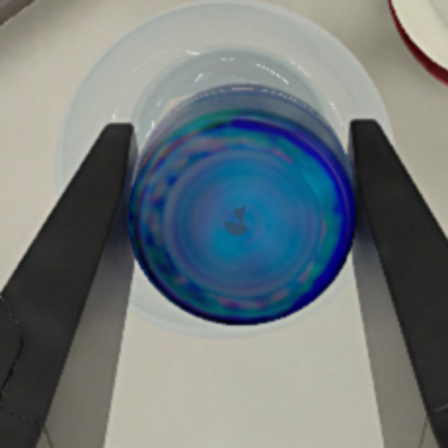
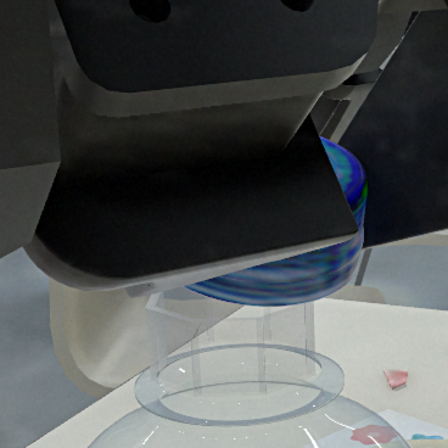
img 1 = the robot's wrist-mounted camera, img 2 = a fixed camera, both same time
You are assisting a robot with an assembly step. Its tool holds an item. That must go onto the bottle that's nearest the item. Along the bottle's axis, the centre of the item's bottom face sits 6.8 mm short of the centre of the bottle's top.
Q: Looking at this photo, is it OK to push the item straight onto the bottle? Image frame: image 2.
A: No. Tilt the item's tail end 7° left and 15° farther from the camera, pivoting on its leading end. Shift the item 4 mm left. Then slide it straight on.
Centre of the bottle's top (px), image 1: x=221, y=169
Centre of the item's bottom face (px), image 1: x=243, y=185
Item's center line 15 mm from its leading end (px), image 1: x=242, y=222
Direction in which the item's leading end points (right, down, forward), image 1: [-0.04, -0.20, 0.98]
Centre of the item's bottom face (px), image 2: x=255, y=252
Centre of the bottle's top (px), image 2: x=231, y=295
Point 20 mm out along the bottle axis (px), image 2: x=225, y=169
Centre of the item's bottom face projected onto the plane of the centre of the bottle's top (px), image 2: x=257, y=294
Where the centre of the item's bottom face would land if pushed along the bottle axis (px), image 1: x=243, y=182
